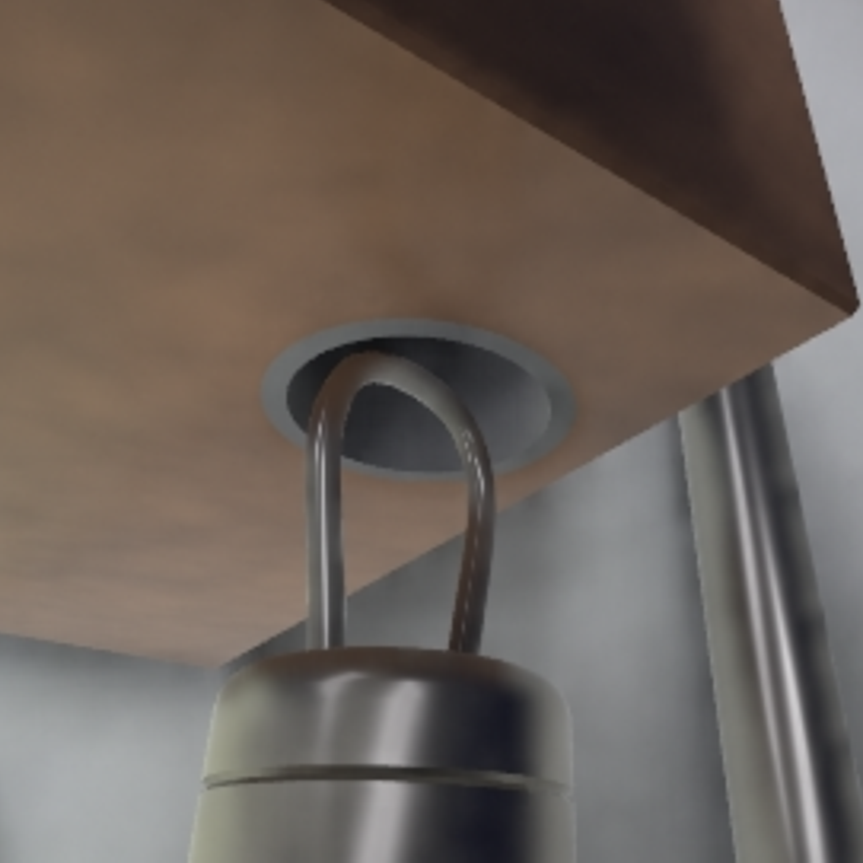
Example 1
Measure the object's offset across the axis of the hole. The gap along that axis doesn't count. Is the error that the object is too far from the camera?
No
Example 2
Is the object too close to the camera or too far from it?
Too close
